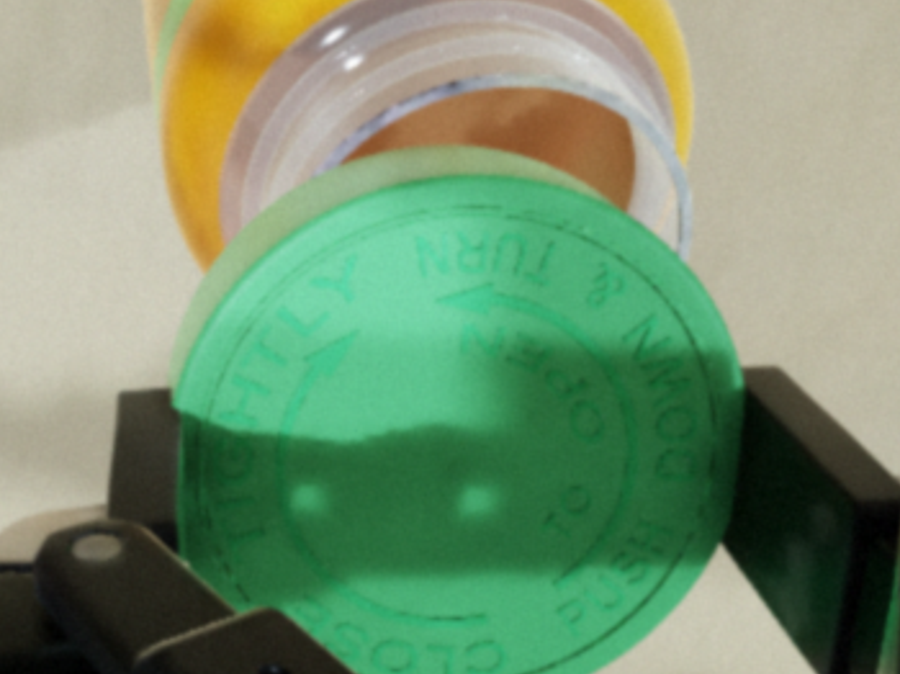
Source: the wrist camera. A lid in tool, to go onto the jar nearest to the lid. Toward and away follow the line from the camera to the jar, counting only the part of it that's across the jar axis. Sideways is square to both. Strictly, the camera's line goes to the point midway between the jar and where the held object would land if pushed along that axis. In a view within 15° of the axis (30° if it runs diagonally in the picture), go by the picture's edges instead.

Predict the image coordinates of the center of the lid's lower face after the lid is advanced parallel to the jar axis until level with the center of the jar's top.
(394,298)
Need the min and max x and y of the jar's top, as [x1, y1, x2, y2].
[274, 77, 693, 427]
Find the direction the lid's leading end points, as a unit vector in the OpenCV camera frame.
[-0.02, -0.32, 0.95]
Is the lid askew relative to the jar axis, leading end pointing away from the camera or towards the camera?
Away
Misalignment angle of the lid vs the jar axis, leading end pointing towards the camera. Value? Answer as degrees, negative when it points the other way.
-19
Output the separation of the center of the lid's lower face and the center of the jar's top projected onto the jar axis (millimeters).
25 mm
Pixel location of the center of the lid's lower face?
(429,409)
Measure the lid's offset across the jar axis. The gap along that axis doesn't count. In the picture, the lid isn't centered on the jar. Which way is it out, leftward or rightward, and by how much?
Leftward, 13 mm
